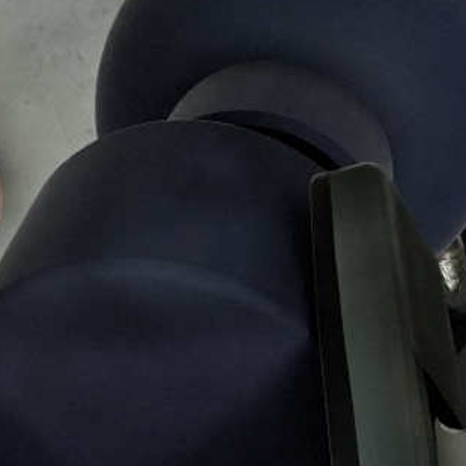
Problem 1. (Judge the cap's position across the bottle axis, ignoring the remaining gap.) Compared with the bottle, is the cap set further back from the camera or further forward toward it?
Further forward
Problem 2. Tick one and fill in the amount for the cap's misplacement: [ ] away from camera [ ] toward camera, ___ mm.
Toward camera, 2.8 mm
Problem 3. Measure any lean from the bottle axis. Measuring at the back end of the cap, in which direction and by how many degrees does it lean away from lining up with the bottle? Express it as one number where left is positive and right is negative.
-5°
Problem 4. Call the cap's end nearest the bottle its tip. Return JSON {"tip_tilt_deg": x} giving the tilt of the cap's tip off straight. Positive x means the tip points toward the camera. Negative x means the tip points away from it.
{"tip_tilt_deg": 4}
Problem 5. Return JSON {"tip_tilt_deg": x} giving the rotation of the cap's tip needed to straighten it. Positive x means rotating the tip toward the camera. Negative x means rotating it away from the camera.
{"tip_tilt_deg": -4}
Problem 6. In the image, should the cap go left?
No
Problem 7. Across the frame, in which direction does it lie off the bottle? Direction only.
left
